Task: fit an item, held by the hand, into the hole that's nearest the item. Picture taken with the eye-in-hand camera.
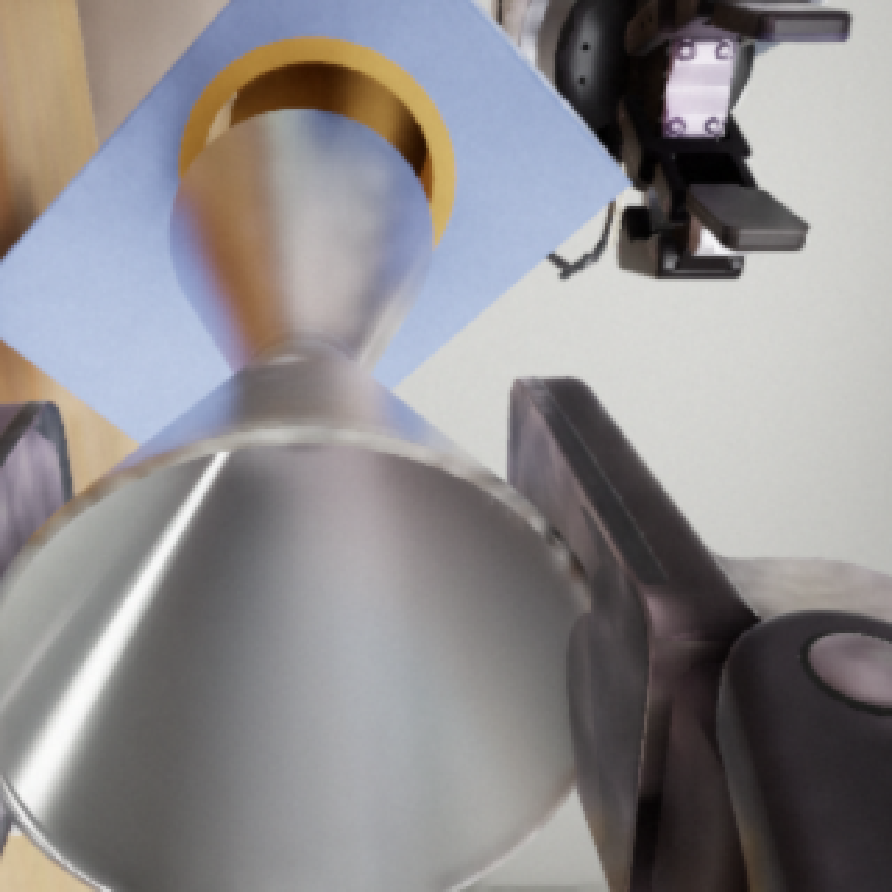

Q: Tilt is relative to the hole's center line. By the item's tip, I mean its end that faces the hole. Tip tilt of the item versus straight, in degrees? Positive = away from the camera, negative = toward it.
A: +6.1°
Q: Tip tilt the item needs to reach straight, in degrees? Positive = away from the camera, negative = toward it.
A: -6.1°
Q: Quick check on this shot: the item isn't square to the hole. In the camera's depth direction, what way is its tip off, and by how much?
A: Away from the camera, 6.1°
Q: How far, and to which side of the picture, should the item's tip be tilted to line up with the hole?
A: 3.6° to the right
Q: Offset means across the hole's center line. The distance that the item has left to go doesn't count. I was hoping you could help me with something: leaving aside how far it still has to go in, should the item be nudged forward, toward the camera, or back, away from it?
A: forward
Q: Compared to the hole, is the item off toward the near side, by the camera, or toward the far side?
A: Toward the far side, 2.0 mm.
